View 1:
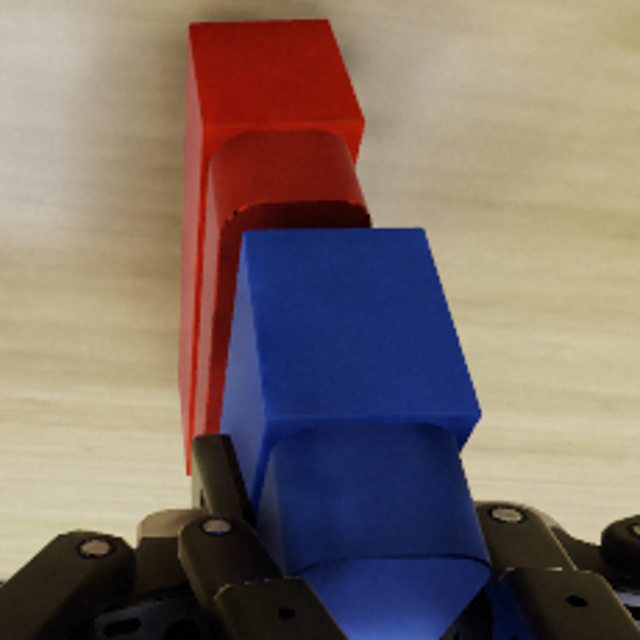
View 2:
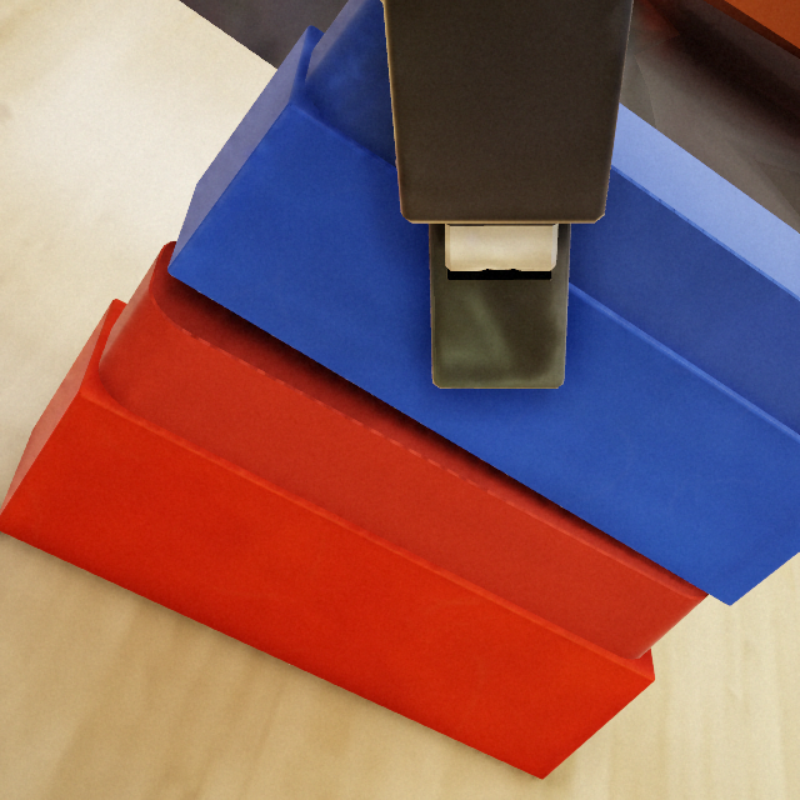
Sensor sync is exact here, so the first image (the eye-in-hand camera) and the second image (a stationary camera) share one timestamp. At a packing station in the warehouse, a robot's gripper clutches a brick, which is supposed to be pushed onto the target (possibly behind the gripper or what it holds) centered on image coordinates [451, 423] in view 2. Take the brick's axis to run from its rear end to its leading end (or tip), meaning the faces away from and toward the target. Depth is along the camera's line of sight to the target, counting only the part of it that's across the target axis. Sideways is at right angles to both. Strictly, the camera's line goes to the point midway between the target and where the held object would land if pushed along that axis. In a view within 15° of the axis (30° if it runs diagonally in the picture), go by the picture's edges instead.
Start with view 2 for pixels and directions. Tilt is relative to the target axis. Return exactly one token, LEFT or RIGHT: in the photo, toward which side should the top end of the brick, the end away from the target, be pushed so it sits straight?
LEFT
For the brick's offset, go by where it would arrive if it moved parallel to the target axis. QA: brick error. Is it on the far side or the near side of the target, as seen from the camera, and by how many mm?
Far side, 5 mm
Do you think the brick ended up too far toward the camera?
No
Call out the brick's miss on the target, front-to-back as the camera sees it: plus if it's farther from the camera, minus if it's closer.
+5 mm
